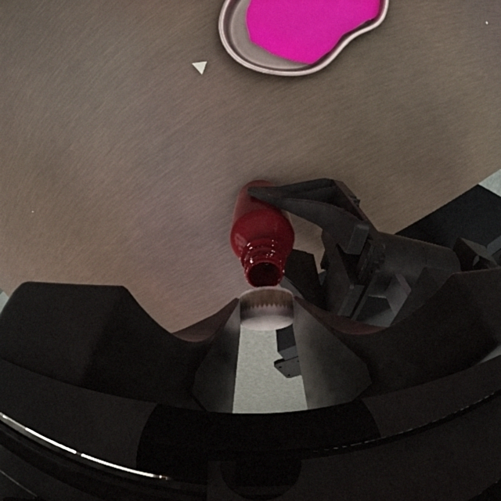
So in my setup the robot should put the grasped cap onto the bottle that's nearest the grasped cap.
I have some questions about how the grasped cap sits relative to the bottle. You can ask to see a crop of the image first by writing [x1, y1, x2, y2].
[220, 240, 330, 350]
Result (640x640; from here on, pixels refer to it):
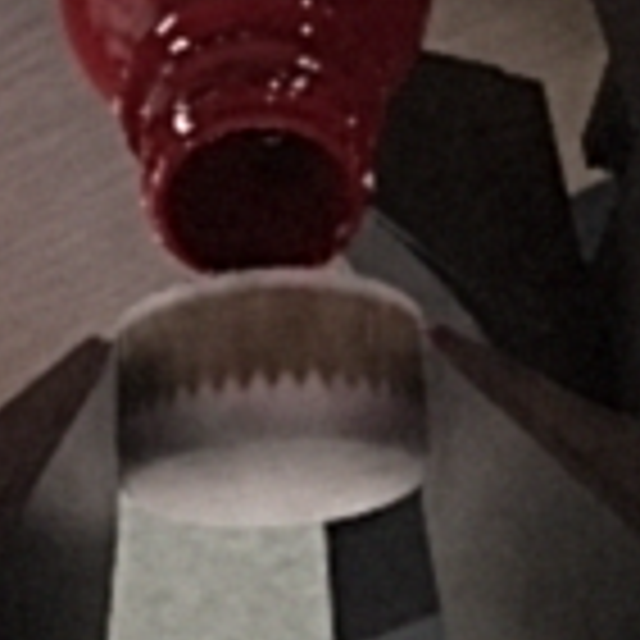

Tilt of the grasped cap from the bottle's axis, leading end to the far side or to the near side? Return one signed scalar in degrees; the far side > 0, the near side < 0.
-24

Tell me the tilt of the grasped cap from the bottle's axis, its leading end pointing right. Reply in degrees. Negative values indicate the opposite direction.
0
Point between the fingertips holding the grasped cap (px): [256, 366]
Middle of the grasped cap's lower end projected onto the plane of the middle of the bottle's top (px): [257, 168]
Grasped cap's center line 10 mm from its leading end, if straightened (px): [270, 410]
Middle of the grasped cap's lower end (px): [266, 335]
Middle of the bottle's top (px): [259, 205]

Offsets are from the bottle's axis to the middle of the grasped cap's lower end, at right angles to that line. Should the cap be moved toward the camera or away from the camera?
away from the camera

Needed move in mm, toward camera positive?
-5.2 mm
